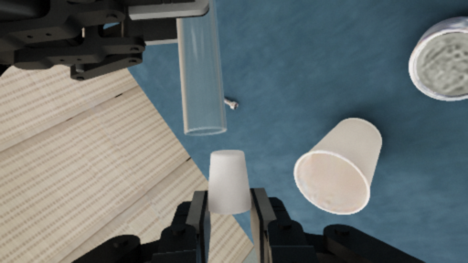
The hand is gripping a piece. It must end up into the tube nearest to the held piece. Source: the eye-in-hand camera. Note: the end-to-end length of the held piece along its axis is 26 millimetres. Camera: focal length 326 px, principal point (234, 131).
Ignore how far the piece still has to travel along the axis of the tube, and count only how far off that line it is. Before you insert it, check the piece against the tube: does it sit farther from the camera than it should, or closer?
Closer
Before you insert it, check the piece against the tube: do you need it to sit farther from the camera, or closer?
Farther
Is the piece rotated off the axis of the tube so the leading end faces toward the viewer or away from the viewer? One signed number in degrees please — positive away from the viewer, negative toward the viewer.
-13
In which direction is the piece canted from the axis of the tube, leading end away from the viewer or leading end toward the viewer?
Toward
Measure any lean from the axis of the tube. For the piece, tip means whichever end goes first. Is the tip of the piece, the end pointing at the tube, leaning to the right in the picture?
Yes
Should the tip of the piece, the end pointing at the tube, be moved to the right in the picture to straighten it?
No
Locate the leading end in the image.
(227, 151)
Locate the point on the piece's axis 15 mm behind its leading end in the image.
(228, 184)
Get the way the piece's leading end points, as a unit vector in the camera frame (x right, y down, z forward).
[-0.03, -1.00, -0.08]
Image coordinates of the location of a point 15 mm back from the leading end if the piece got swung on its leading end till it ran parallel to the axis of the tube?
(230, 184)
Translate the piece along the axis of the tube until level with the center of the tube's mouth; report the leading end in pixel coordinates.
(225, 127)
